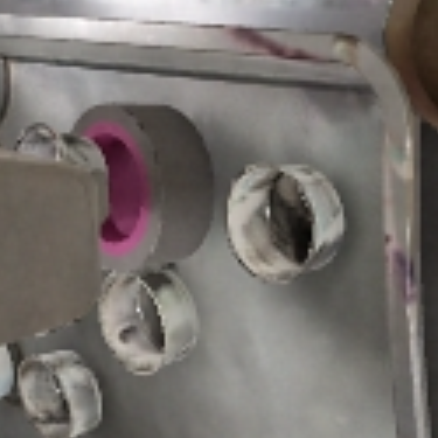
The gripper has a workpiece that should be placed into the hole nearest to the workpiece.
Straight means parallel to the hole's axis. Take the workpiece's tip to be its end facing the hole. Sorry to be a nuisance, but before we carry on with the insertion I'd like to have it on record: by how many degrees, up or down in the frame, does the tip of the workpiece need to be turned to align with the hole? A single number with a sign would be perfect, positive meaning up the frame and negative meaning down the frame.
+9°
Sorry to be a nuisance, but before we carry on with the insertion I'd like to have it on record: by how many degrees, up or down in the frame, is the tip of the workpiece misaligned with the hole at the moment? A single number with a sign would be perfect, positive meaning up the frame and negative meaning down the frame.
-9°
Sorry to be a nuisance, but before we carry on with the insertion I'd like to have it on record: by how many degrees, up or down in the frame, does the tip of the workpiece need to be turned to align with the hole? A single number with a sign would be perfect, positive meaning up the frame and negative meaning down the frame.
+9°
